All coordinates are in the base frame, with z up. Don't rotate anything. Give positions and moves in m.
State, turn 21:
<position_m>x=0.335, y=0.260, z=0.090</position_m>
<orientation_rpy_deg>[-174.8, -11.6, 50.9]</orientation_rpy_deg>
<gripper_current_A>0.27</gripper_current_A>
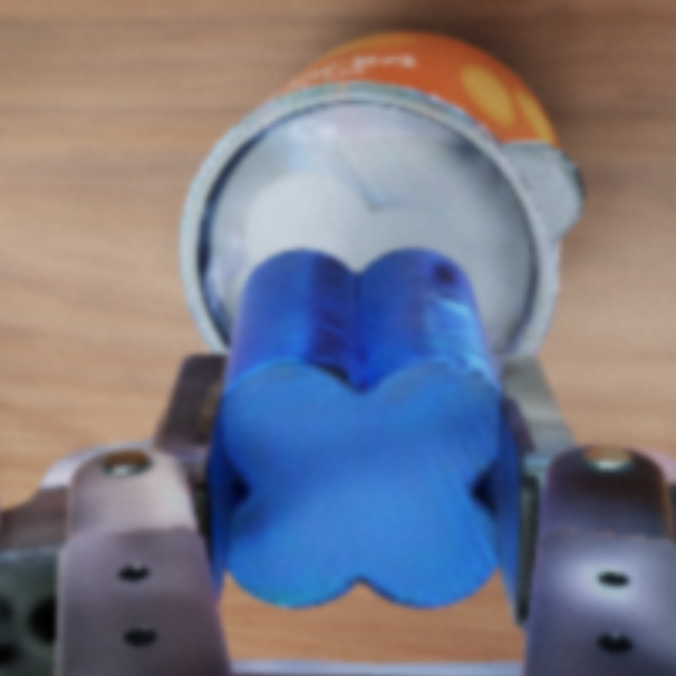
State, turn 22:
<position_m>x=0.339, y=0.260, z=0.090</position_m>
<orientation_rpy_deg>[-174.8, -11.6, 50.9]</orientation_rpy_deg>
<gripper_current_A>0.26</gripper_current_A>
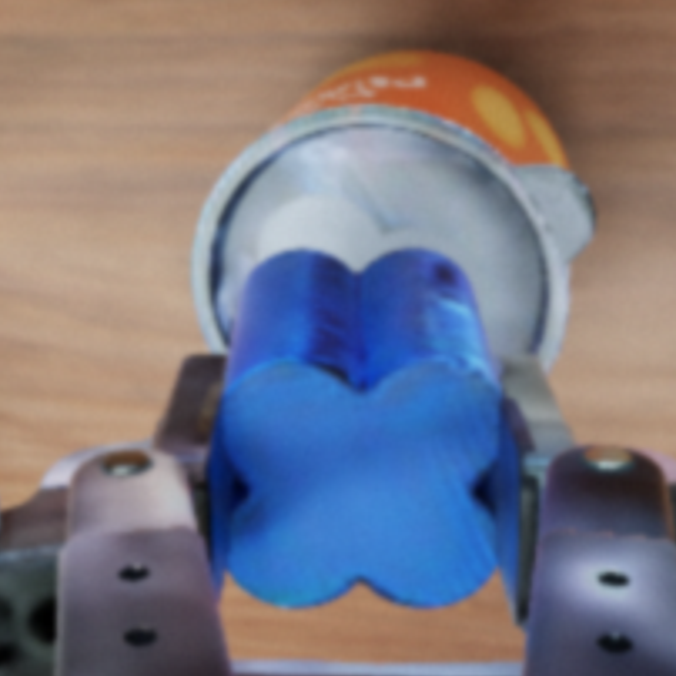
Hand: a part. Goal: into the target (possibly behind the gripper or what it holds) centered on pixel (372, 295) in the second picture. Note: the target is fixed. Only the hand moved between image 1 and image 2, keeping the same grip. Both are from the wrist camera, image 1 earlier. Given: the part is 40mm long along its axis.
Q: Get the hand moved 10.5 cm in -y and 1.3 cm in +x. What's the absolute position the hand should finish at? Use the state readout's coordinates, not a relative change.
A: x=0.352, y=0.155, z=0.090
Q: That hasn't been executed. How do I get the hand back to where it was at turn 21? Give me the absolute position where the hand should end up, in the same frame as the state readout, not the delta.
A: x=0.335, y=0.260, z=0.090
